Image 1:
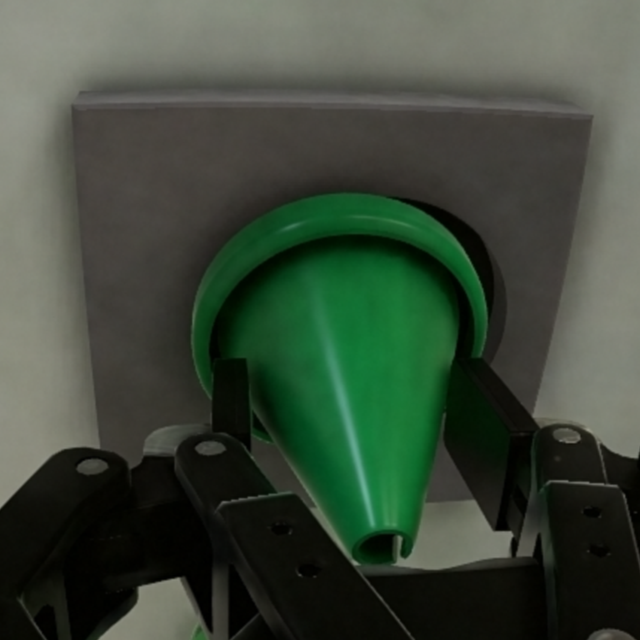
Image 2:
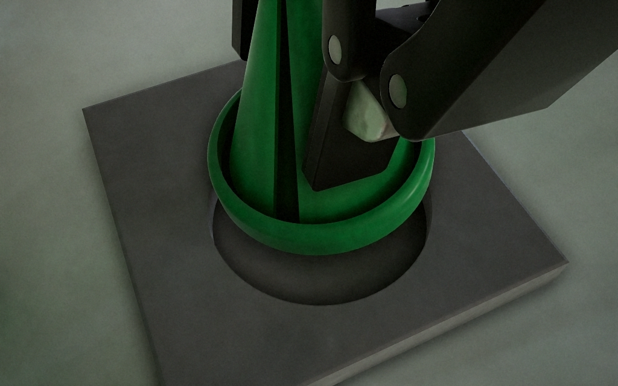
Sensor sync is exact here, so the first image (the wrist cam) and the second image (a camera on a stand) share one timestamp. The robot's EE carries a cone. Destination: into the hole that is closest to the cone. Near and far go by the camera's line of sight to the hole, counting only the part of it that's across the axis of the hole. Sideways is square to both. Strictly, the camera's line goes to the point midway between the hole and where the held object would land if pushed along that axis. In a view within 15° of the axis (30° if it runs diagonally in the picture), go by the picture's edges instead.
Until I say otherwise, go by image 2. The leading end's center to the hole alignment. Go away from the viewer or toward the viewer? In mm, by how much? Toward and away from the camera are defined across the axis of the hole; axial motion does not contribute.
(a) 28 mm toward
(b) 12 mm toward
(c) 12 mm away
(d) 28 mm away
b
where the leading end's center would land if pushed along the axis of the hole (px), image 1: (334, 309)
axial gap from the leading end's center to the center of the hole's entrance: 7 mm
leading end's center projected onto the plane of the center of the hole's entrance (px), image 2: (321, 168)
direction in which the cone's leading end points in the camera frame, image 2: [0.11, 0.53, 0.84]
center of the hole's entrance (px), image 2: (319, 199)
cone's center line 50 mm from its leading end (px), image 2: (301, 35)
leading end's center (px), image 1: (338, 323)
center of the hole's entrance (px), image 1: (374, 328)
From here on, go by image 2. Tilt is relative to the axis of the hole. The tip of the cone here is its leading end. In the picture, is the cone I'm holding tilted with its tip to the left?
No
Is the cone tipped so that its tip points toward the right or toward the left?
Its tip points toward the right.
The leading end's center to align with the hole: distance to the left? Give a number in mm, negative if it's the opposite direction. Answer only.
1
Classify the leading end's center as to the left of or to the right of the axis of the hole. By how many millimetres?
right, 1 mm
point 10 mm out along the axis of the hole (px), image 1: (381, 349)
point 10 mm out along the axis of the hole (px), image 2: (319, 181)
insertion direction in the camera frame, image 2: [0.01, 0.56, 0.83]
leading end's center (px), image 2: (321, 156)
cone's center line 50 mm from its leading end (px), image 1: (368, 474)
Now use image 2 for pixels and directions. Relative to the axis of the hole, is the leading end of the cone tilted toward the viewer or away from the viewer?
away
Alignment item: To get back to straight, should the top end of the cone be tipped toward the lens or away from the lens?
The top end should be tipped 2° away from the lens.
